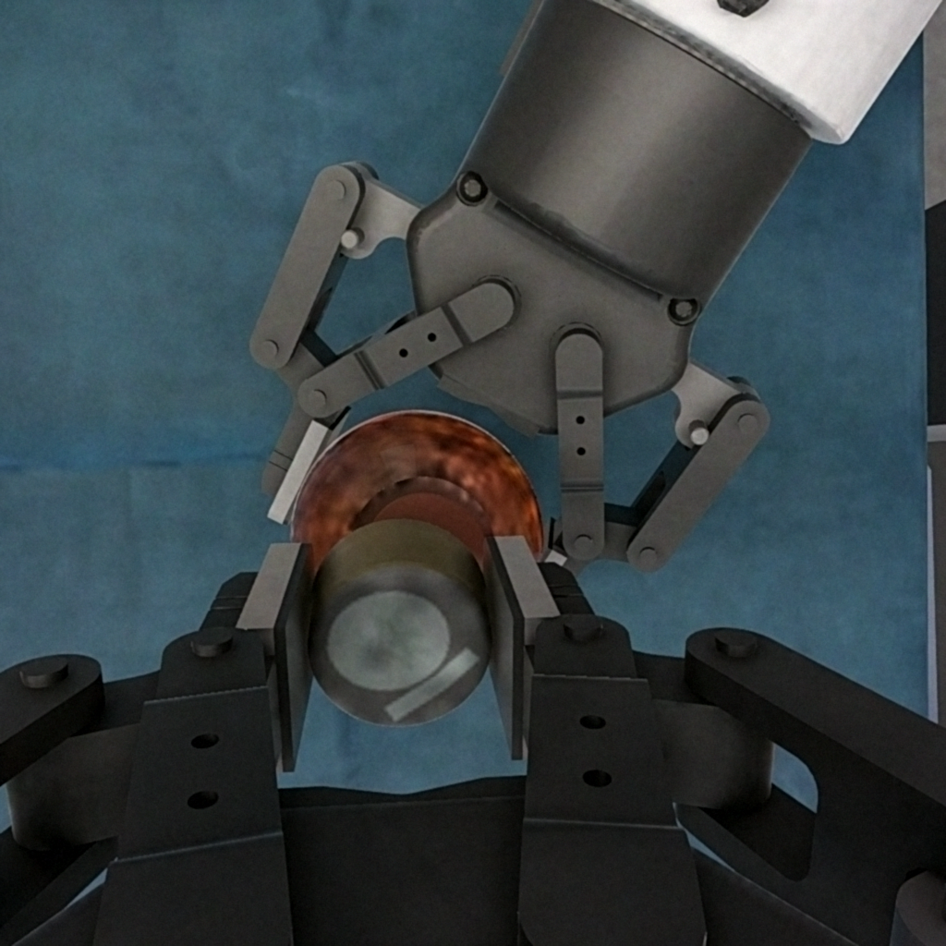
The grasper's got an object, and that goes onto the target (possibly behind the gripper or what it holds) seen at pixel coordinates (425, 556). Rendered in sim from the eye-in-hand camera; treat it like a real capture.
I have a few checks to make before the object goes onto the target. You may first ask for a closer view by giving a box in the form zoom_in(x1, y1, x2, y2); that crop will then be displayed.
zoom_in(240, 370, 590, 720)
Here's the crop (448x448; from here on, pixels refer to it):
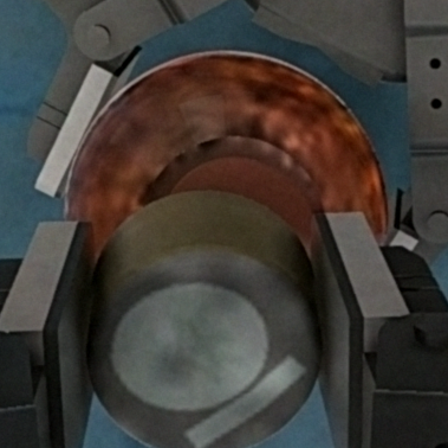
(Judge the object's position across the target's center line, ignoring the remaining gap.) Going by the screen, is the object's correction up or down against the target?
The correction is up on the screen.
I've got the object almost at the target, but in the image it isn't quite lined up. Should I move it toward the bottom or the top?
top
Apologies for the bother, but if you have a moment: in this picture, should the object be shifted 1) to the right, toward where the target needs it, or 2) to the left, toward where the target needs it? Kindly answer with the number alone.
1
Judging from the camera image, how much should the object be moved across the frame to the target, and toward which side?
5.4 mm toward the right
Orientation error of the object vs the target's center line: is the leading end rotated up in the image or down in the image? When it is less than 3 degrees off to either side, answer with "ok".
Up
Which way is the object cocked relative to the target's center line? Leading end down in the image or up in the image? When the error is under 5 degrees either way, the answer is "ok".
Up
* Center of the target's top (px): (236, 238)
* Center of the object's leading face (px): (204, 294)
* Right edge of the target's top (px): (316, 237)
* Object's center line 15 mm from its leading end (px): (205, 347)
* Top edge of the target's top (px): (236, 158)
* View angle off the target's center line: 6 degrees
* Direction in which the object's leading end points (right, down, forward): [-0.09, -0.31, 0.95]
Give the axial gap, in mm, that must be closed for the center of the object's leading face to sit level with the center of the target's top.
Hard to tell when looking along the axis: about 17 to 36 mm. A look from the side would settle it.
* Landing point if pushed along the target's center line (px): (202, 274)
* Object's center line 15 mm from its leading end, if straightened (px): (205, 311)
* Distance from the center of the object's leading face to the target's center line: 7.8 mm
